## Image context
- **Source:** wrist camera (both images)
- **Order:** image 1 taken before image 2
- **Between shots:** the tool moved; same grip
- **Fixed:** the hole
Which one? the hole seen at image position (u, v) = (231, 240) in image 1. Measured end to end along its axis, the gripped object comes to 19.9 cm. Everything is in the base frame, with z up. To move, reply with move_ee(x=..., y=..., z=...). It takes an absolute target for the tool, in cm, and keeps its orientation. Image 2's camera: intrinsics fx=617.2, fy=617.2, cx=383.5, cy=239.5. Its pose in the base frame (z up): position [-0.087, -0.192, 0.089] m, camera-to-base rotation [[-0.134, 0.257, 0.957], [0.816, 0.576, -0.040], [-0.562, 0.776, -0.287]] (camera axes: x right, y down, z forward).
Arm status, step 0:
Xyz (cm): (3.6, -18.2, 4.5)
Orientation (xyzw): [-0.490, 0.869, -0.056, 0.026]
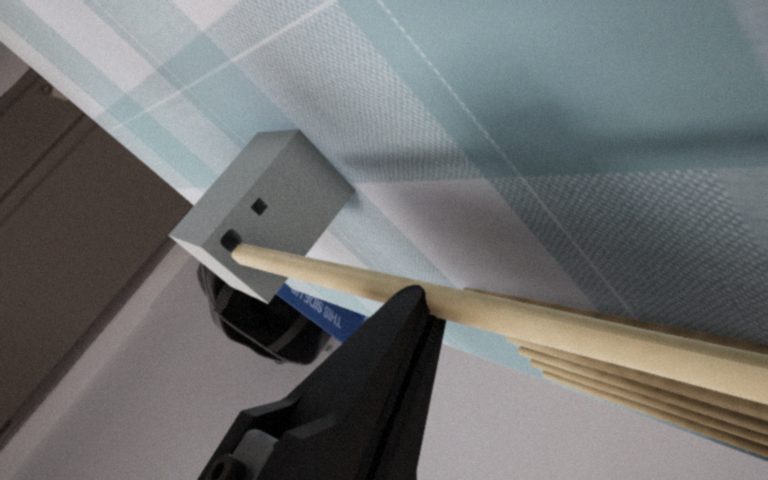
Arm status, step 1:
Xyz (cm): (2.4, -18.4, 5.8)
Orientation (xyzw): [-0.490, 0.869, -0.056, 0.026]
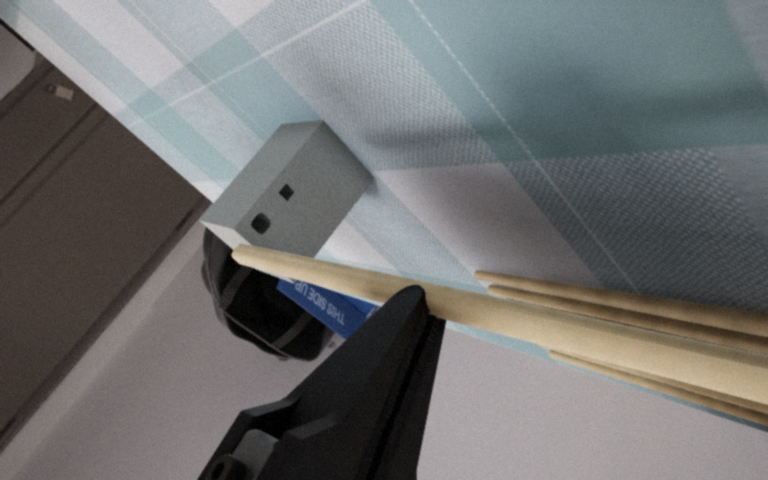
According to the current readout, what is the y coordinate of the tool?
-18.4 cm
